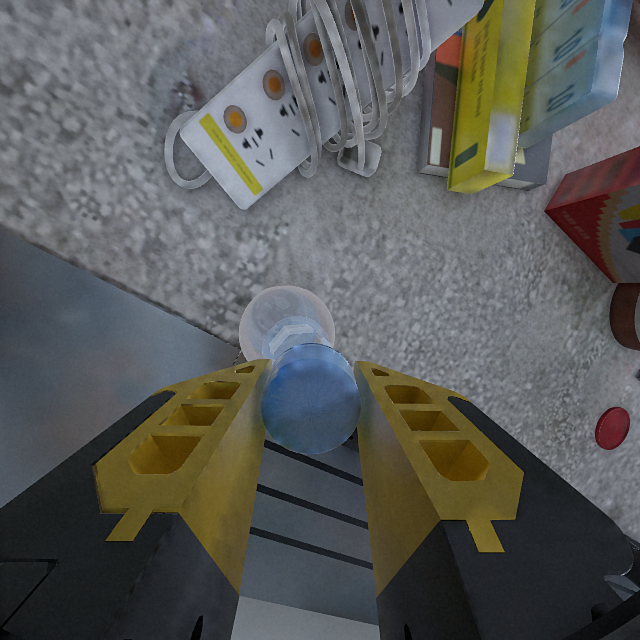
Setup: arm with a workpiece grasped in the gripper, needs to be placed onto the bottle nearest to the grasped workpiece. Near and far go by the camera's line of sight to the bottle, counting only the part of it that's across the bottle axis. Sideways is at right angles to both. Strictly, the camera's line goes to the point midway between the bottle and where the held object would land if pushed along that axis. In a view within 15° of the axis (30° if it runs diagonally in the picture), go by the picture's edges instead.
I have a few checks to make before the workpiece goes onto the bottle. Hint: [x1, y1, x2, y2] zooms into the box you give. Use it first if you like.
[230, 290, 390, 450]
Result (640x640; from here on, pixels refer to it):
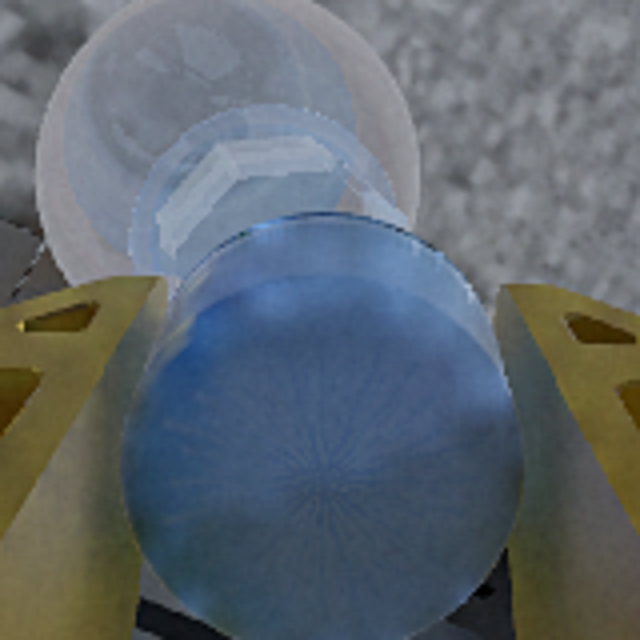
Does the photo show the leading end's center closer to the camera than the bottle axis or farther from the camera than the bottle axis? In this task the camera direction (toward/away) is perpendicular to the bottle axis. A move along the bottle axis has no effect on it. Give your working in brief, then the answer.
Leading end at (326, 376), bottle at (292, 283)
Gap along the axis ≈ 7.6 mm
Pushed straight on, it lands at (311, 348)
Its miss has a component of 65.2 px farther from the camera
Scale that way ≈ 9.41 px/mm
Offset = 65.2 / 9.41 = 6.9 mm
Answer: Farther
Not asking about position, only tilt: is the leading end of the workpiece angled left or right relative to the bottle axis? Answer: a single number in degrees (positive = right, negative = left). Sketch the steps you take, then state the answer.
Leading end at (326, 376)
10 mm back along its center line: (324, 425)
If it were straight, that would be at (349, 420)
The difference has a component of 24.4 px left
At about 12.12 px/mm, that's 24.4 / 12.12 = 2.0 mm
Its rear end leans asin(2.0 / 10) = 12° that way, so its leading end points right
Answer: 12
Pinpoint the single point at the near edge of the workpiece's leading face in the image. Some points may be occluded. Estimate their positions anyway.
(246, 226)
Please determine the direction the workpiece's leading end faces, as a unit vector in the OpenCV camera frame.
[-0.02, -0.15, 0.99]
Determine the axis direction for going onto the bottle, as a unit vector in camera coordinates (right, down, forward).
[-0.23, -0.12, 0.97]
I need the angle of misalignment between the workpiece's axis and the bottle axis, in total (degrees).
12
